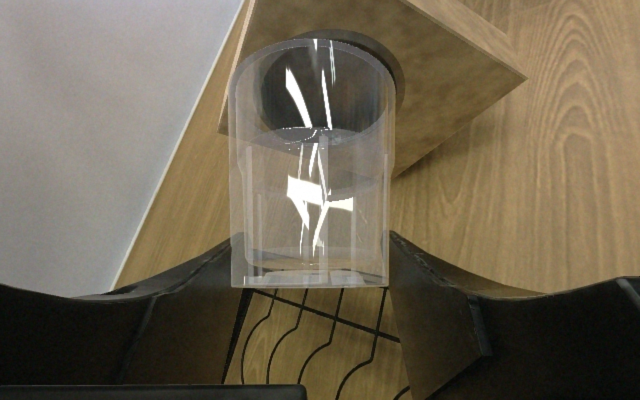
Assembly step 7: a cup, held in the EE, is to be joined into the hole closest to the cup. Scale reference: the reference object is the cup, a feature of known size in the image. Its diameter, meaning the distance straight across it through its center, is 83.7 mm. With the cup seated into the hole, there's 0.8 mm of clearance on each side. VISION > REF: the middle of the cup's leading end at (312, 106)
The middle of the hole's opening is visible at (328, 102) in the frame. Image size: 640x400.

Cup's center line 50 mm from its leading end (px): (312, 197)
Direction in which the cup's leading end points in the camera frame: [-0.01, -0.95, 0.31]
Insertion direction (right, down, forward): [-0.01, -0.88, 0.47]
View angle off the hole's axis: 43°
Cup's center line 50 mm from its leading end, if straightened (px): (312, 189)
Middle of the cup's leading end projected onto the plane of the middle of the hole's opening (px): (312, 69)
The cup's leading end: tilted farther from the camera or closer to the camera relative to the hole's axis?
Closer
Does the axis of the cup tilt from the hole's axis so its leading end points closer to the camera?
Yes
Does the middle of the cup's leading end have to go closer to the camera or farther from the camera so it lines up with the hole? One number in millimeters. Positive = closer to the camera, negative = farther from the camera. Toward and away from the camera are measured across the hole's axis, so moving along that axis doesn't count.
-24.9
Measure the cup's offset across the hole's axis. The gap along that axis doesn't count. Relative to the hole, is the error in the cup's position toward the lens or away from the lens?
Toward the lens
